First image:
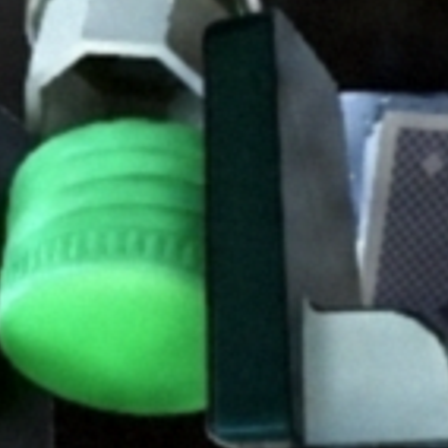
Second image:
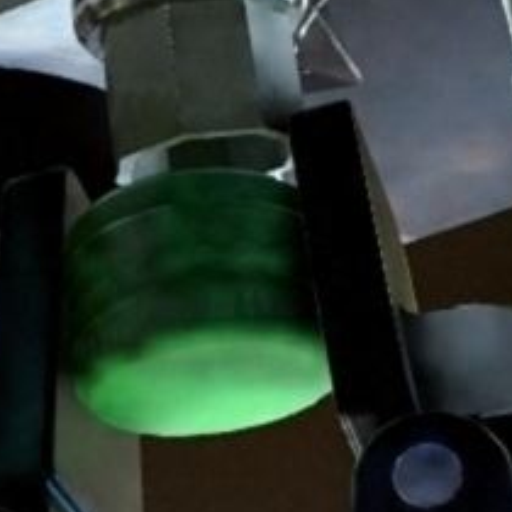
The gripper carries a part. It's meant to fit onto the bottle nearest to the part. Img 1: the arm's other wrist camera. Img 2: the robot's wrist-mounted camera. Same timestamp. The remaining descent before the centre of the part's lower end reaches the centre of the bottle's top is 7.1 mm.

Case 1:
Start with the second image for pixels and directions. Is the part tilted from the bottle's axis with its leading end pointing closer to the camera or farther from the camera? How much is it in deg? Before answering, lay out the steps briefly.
If it were straight, the part would be seen about 75° from end-on
It's seen about 63° from end-on
Its rear end leans 75 - 63 = 12° closer to the camera, so its leading end points farther from the camera
So: Farther, 12°

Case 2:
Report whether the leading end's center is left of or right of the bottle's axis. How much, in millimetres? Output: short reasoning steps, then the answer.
Leading end at (191, 225), bottle at (212, 163)
Gap along the axis ≈ 7.1 mm
Pushed straight on, it lands at (182, 157)
Its miss has a component of 28.6 px left
Scale that way ≈ 9.85 px/mm
Offset = 28.6 / 9.85 = 2.9 mm
So: Left, 2.9 mm

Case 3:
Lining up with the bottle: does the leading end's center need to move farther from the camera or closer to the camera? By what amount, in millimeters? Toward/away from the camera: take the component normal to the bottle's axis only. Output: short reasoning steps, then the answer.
The second image: leading end at (191, 225), bottle at (212, 163)
The first image: leading end at (147, 194), bottle at (121, 122)
Let g be the gap along the axis, d the offset away from the second image's camera, and s the offset to the right in the second image
s ≈ -2.9 mm
In the second image it looks 5.8 mm out along the axis: 0.95 g + 0.3 d = 5.8
In the first image it looks 6.2 mm out along the axis: 0.63 g - 0.74 d + 0.23 s = 6.2
Solving: g = 7.1 mm, d = -3.2 mm
So: Farther, 3.2 mm
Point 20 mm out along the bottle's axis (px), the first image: (94, 264)
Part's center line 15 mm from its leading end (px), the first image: (135, 330)
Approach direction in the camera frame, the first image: [0.16, -0.60, 0.78]
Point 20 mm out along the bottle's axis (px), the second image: (239, 357)
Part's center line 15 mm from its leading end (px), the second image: (210, 369)
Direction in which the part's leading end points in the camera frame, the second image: [-0.12, -0.83, 0.54]
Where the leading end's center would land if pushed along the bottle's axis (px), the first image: (155, 146)

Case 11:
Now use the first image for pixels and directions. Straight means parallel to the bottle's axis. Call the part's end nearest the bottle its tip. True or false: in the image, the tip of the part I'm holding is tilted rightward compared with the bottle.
False

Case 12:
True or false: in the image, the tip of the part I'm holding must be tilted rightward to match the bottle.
True

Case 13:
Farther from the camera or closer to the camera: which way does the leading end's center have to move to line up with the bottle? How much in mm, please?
Closer, 2.3 mm

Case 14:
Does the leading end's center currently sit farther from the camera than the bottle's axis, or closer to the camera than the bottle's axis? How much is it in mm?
Farther, 2.3 mm
